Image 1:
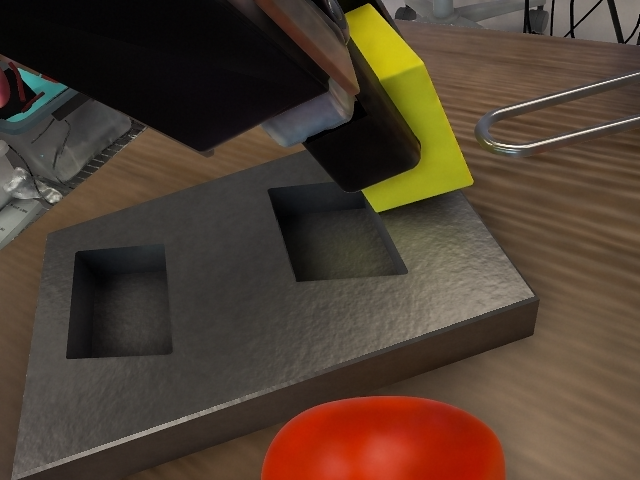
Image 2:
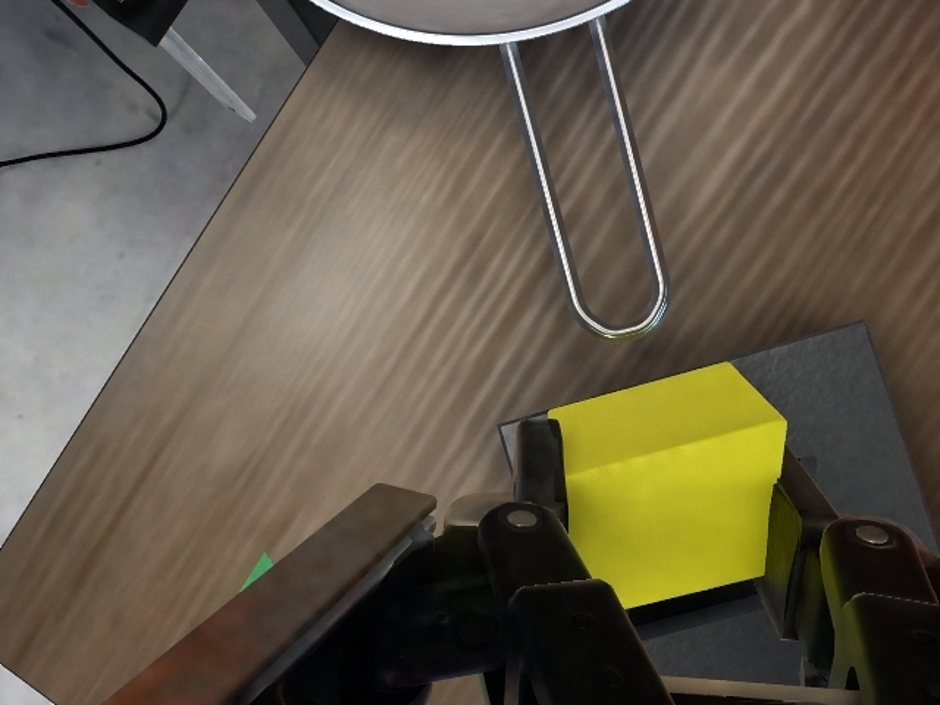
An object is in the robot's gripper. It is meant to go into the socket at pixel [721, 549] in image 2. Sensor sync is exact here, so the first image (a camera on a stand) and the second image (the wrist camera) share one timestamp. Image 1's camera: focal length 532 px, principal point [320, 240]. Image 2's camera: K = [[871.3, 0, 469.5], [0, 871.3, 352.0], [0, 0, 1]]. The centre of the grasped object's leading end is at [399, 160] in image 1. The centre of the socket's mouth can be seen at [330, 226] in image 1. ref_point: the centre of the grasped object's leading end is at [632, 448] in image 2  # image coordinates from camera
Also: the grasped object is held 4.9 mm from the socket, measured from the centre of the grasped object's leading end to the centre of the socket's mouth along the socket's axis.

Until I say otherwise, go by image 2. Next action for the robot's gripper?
Swing the object's back end 2.3 degrees to the left and 16.9 degrees toward the top of the picture, pivoting on its leading end. Move the object 19.1 mm to the right and 21.9 mm toward the bottom of the picture. Then slide it straight in.

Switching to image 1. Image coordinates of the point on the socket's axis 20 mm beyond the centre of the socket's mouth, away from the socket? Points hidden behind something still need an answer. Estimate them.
[316, 174]

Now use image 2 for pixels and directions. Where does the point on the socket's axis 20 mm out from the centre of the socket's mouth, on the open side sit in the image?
[741, 566]

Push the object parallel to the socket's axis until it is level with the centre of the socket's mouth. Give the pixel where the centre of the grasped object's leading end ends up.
[630, 447]

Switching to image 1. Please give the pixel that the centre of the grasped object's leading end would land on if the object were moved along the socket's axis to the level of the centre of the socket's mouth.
[400, 173]
